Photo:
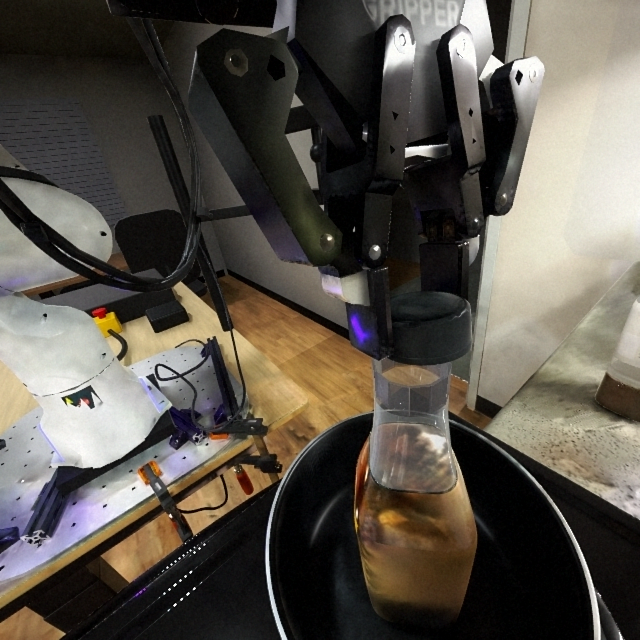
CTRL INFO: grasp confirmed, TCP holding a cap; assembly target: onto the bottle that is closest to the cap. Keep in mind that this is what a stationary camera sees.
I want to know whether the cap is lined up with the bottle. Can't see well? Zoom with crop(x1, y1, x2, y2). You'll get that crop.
crop(310, 260, 500, 450)
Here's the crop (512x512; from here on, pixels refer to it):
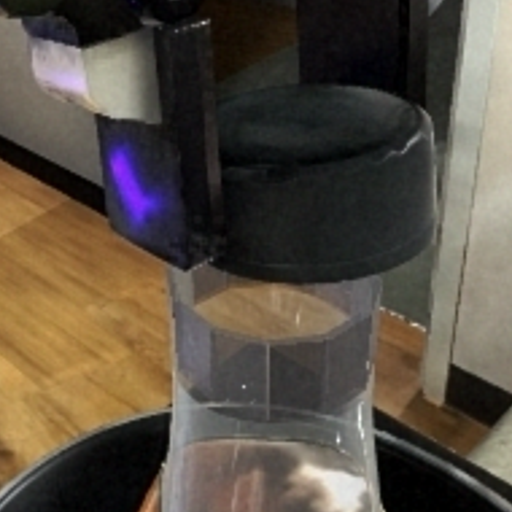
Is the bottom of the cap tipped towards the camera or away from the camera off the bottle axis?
Towards
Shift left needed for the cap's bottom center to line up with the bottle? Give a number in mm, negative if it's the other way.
5.4
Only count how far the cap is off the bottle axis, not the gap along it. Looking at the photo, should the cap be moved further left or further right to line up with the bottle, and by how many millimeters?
Further left, 5.4 mm
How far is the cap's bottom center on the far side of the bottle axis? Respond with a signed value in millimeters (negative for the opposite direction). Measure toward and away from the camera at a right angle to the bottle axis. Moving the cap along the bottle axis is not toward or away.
6.1
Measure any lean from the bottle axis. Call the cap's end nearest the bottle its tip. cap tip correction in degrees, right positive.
-5.1
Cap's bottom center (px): (303, 226)
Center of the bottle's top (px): (269, 274)
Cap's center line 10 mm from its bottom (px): (299, 172)
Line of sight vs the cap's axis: 61.4°
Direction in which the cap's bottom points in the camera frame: [0.20, 0.91, 0.36]
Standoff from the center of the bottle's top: 6.0 mm
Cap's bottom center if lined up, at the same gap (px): (269, 245)
